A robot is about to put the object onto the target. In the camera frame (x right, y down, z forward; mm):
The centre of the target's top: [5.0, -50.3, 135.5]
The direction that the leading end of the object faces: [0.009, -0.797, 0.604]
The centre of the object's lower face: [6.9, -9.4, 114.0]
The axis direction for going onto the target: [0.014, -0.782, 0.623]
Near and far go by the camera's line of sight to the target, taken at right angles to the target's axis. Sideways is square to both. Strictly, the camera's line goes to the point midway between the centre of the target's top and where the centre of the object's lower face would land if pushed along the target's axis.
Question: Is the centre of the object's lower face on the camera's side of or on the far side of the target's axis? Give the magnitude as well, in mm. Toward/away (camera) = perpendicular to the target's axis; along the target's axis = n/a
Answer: 8.8 mm to the far side
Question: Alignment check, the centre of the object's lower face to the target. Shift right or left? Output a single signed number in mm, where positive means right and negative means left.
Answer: -2.0
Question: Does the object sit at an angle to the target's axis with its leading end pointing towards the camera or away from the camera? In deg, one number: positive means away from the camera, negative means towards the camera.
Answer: -1
